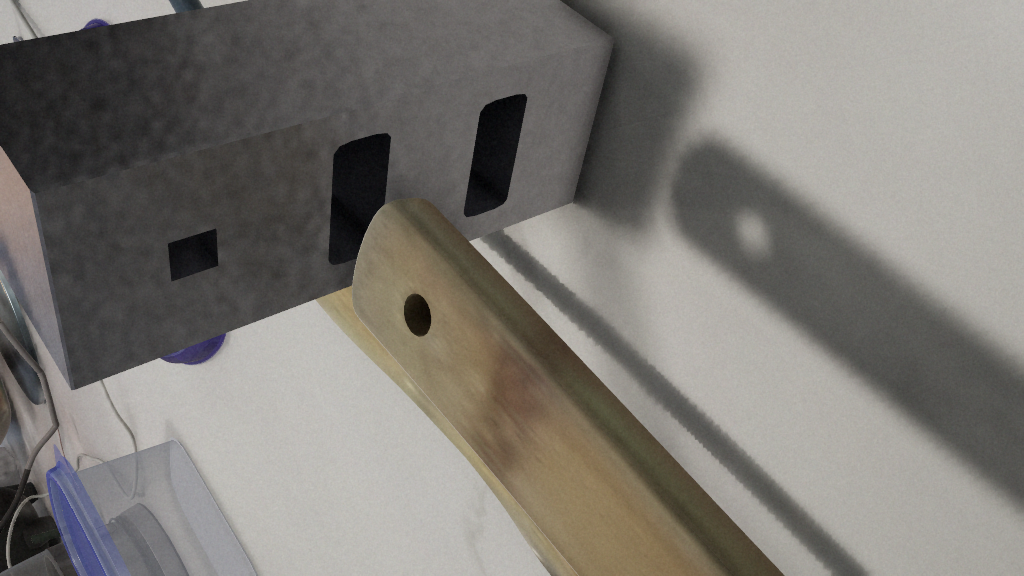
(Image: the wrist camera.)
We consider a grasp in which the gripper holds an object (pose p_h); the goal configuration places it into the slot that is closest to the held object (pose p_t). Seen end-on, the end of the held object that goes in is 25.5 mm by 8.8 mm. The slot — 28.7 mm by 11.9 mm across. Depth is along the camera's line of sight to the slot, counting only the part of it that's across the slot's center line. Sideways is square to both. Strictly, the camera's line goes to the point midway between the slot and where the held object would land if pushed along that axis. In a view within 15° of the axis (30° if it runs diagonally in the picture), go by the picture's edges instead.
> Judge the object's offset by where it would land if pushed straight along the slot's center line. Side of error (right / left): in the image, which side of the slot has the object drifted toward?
Left
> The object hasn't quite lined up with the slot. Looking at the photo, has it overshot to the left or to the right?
It has overshot to the left.
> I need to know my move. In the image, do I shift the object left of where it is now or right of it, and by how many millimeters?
Right of it, 3 mm
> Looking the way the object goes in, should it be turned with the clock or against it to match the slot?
Against it
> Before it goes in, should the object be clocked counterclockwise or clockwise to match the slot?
counterclockwise
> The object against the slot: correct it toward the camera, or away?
away
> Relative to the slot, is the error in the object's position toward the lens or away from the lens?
Toward the lens
